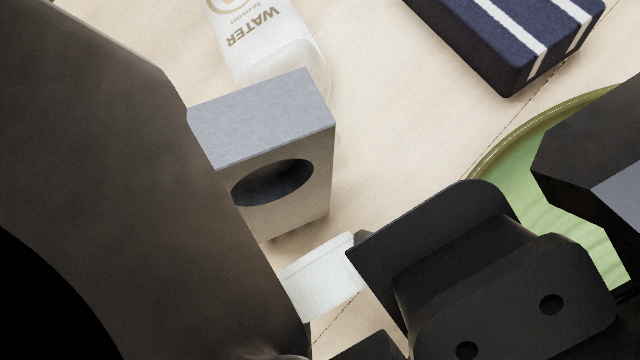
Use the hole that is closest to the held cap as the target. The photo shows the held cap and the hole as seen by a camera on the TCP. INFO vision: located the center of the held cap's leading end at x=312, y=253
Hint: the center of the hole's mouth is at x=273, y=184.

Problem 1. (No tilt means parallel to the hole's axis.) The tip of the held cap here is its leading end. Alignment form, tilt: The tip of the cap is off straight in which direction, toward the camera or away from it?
The tip is off straight by 7° toward the camera.
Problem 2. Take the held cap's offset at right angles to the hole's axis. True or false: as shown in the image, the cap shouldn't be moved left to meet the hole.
False
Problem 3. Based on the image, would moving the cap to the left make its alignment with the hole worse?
No
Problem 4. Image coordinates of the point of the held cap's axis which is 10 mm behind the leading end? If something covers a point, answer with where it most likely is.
x=326, y=277
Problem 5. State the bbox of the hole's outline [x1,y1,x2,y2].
[229, 158, 313, 206]
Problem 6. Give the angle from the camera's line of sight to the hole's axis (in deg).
66
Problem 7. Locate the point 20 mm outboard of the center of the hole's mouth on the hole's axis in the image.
x=291, y=227
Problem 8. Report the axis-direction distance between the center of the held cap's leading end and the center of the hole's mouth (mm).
32.5
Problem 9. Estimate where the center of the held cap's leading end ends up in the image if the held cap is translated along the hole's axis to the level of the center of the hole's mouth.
x=280, y=180
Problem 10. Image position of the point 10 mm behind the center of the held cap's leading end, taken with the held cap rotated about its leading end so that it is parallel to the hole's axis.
x=323, y=279
